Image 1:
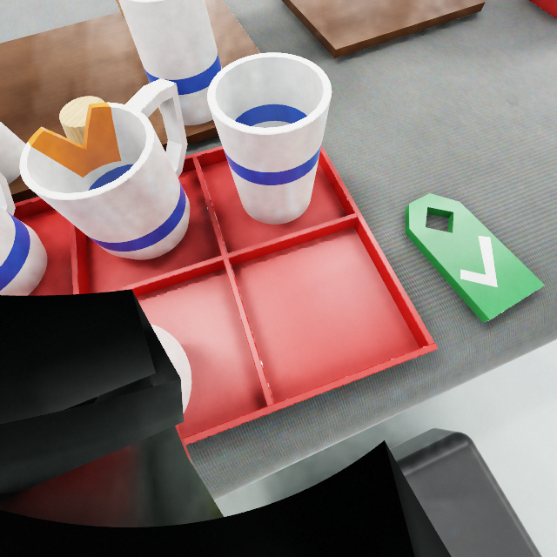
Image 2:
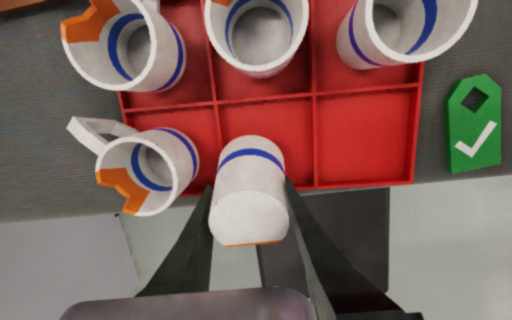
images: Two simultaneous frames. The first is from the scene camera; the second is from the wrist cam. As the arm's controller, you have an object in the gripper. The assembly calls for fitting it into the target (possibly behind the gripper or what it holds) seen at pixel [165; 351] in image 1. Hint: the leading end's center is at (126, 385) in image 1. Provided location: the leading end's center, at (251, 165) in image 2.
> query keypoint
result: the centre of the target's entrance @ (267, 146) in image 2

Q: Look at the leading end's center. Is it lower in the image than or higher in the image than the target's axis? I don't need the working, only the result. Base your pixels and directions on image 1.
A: Lower

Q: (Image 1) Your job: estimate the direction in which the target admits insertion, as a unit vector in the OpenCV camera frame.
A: [0.03, 0.40, 0.92]

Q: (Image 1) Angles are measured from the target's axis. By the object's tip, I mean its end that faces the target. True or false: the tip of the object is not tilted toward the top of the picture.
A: False

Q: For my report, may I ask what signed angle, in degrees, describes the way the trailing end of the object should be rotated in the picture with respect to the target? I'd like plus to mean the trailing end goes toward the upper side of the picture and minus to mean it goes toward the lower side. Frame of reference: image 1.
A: +10°

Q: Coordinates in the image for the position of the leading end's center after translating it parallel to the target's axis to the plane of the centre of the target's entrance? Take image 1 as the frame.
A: (140, 387)

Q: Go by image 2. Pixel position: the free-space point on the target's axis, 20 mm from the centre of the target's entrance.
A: (267, 152)

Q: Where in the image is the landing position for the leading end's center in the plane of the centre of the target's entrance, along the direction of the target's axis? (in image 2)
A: (252, 161)

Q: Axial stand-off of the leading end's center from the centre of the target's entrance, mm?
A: 11.9 mm

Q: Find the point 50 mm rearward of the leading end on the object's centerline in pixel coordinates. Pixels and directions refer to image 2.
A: (249, 205)

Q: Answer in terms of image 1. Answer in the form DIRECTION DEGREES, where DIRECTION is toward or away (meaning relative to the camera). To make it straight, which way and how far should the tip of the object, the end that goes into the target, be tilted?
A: toward 9

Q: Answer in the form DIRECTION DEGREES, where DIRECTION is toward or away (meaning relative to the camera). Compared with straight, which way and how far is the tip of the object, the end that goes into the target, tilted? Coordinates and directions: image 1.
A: away 9

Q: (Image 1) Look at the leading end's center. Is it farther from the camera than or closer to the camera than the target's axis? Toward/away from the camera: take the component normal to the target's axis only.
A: Farther

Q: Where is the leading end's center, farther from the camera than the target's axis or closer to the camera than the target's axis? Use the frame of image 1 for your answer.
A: Farther

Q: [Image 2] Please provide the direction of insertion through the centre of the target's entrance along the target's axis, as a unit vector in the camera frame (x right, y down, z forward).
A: [0.06, -0.26, 0.96]

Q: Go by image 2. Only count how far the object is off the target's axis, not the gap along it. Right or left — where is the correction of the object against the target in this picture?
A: Right

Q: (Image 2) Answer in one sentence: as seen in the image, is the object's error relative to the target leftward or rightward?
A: Its error is leftward.
